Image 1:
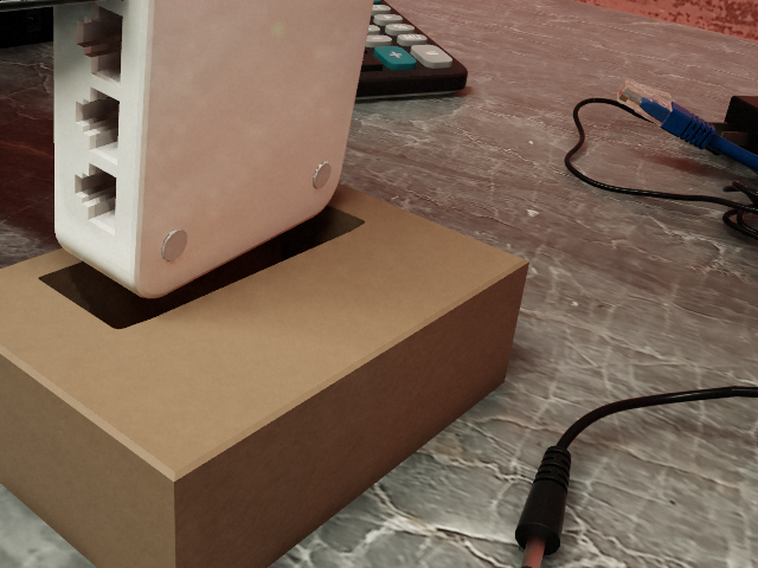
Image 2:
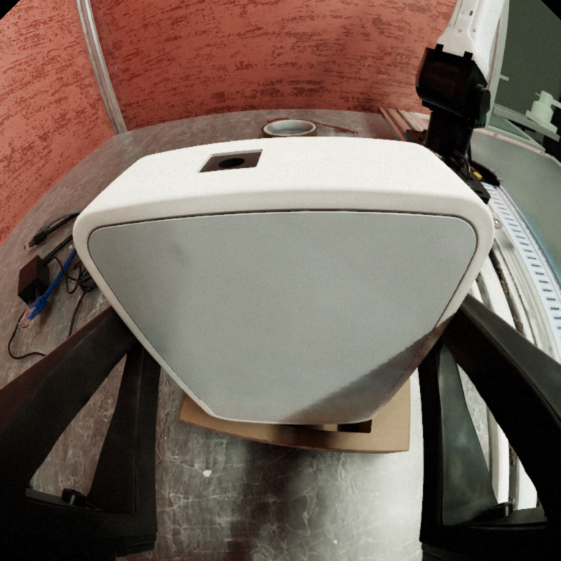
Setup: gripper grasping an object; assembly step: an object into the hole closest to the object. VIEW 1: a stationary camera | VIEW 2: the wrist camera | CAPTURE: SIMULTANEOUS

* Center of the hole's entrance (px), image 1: (219, 247)
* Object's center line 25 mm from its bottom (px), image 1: (221, 132)
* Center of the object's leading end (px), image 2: (291, 401)
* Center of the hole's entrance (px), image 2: (292, 396)
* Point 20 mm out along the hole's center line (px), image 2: (291, 385)
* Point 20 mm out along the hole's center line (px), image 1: (220, 165)
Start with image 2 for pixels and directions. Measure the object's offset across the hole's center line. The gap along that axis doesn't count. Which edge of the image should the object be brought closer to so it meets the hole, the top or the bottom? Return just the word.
top
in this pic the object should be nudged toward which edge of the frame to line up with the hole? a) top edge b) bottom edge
a
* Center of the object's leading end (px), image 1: (210, 233)
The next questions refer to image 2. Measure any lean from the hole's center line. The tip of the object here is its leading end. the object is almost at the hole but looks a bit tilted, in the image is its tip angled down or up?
its tip is angled down.
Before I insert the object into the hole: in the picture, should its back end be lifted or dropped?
Dropped
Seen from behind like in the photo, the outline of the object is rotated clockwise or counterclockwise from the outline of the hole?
counterclockwise
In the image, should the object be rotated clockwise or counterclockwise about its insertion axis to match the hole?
clockwise
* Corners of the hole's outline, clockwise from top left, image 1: (35, 278), (289, 188), (369, 222), (120, 332)
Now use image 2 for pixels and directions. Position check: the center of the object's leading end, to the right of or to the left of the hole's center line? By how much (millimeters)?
0 mm
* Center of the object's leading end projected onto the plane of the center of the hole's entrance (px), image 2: (292, 402)
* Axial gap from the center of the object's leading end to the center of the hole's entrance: 3 mm
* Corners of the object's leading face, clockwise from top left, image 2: (228, 376), (357, 378), (361, 423), (221, 420)
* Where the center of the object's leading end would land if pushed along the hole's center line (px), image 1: (210, 243)
